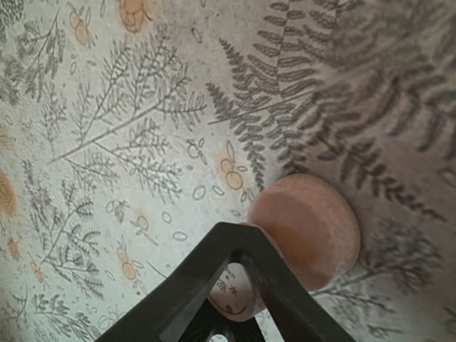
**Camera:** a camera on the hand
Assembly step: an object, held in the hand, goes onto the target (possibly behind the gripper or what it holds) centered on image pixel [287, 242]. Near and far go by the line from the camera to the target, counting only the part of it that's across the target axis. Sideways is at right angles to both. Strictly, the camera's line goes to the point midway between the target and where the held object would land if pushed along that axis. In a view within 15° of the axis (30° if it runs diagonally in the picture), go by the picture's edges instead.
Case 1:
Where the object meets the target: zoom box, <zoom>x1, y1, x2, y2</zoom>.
<zoom>120, 112, 350, 342</zoom>
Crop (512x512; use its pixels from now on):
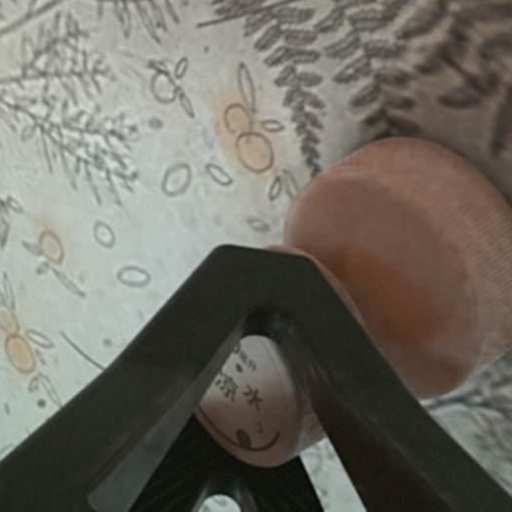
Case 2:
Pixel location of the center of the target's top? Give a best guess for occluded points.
(372, 289)
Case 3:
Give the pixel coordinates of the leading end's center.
(302, 335)
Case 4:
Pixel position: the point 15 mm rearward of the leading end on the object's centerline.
(229, 377)
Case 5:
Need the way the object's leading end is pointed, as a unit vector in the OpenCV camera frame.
[0.73, -0.29, 0.62]
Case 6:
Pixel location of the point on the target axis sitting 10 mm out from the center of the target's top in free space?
(331, 317)
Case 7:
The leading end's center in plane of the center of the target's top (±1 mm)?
No
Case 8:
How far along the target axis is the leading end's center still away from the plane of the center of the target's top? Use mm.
10.9 mm
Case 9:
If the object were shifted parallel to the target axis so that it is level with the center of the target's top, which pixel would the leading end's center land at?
(347, 305)
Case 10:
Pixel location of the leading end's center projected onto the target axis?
(327, 319)
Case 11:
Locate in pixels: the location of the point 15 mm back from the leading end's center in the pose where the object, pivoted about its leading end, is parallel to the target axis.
(234, 381)
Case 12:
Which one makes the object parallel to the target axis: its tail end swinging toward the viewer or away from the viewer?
Toward
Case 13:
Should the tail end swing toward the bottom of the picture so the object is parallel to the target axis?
Yes
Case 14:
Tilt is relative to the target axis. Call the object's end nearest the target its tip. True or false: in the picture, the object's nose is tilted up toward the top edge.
False
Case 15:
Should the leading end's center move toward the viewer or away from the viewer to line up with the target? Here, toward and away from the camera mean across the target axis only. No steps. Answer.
Toward
